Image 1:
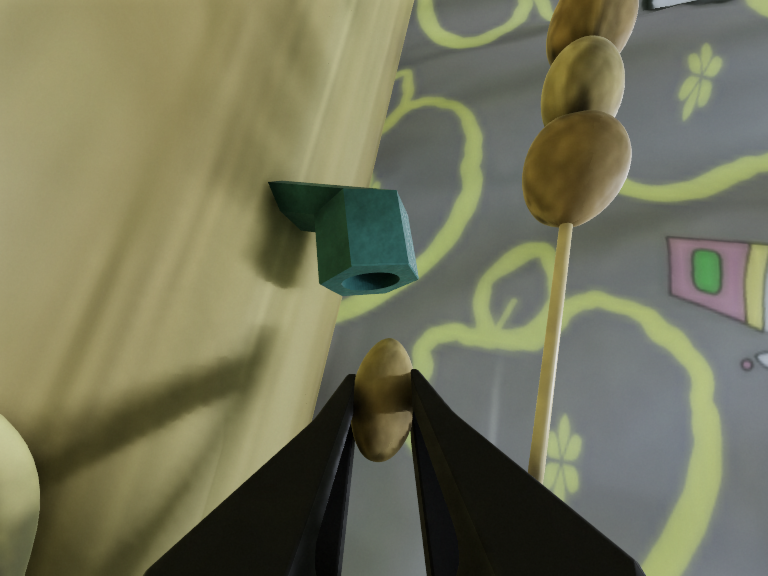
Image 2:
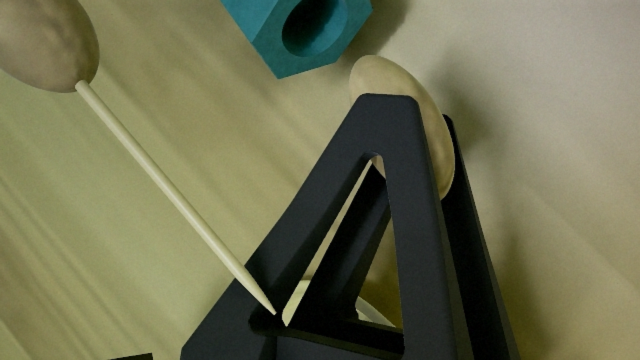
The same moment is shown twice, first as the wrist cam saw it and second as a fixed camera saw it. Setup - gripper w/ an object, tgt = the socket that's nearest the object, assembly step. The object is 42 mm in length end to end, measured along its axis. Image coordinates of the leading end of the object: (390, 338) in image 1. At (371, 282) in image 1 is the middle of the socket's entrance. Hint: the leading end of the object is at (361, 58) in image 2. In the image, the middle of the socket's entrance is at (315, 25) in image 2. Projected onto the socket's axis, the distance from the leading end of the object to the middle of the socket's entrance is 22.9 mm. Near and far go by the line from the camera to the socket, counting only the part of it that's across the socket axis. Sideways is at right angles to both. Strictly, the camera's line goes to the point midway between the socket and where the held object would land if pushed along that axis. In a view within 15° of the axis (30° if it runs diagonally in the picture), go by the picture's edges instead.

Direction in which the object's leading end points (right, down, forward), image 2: [-0.44, -0.88, 0.20]

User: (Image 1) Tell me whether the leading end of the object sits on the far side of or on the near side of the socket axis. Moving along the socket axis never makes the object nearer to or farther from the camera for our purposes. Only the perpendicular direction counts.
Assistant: Far side

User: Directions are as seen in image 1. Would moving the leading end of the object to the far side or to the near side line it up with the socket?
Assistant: Near side
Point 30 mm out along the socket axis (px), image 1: (380, 357)
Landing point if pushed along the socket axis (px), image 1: (383, 284)

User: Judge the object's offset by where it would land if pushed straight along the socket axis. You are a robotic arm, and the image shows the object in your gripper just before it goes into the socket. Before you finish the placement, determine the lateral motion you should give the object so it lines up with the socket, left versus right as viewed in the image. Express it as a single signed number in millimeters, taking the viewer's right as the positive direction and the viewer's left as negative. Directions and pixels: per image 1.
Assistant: -4.8 mm

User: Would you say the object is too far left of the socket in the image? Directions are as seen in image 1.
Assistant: No

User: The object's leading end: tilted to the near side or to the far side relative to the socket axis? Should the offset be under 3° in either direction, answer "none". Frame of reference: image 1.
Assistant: Far side

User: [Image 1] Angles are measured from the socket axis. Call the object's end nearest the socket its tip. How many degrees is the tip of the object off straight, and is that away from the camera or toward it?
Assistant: 13°, away from the camera
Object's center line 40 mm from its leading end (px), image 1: (377, 454)
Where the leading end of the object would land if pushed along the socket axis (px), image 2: (318, 6)
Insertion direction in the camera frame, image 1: [-0.13, -0.95, 0.29]

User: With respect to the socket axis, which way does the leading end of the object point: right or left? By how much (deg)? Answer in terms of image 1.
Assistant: Right, 14°

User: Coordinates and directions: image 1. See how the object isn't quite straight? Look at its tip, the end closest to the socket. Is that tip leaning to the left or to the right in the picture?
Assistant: Right

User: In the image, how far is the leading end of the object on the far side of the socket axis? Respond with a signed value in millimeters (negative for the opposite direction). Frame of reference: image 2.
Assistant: -5.4

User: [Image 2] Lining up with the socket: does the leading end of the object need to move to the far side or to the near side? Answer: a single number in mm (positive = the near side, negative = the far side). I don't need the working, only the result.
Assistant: -5.4

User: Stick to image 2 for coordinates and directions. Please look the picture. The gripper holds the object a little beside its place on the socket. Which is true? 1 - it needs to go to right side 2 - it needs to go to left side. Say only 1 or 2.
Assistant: 2
